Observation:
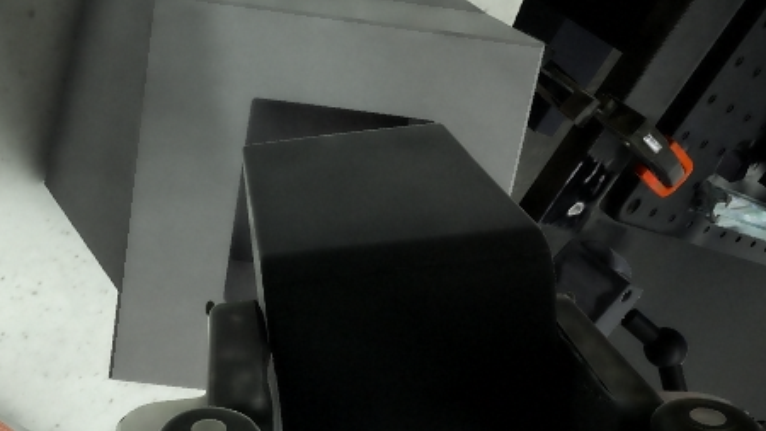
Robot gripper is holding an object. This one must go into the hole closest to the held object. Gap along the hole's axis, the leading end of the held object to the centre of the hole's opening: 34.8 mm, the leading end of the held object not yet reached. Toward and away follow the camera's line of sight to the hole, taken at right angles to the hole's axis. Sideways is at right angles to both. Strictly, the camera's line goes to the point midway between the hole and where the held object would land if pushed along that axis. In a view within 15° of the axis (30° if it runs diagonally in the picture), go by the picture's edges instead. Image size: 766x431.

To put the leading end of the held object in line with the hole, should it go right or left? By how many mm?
left, 2.4 mm
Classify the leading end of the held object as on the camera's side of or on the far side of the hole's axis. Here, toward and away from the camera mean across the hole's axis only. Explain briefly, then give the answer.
Leading end at [347, 236], hole at [327, 213]
Gap along the axis ≈ 34.8 mm
Pushed straight in, it lands at [329, 188]
Its miss has a component of 22.5 px towards the camera
Scale that way ≈ 3.96 px/mm
Offset = 22.5 / 3.96 = 5.7 mm
So: camera's side
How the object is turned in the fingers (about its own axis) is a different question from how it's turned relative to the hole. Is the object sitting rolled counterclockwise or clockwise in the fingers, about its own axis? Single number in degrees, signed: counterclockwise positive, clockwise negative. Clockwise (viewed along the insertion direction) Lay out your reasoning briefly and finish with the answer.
Across its leading end, its midline runs from [251, 247] to [442, 225]
Square in the fingers, that would run from [251, 237] to [442, 235]
So it's rolled about 6° counterclockwise
So: +6
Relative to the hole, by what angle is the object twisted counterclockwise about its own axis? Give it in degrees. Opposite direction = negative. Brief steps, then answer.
Across its leading end, its midline runs from [251, 247] to [442, 225]
Matched to the hole, that would run from [252, 224] to [441, 247]
So it's rolled about 14° counterclockwise
So: +14
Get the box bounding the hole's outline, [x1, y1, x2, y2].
[222, 96, 437, 321]
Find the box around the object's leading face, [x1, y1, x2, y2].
[241, 129, 447, 337]
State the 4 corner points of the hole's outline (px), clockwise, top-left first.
[252, 96], [437, 120], [396, 321], [222, 301]
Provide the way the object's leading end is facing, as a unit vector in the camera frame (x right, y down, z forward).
[-0.03, -0.32, 0.95]
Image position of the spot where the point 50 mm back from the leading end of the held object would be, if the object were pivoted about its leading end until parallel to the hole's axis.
[385, 336]
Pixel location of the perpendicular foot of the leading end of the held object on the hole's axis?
[345, 264]
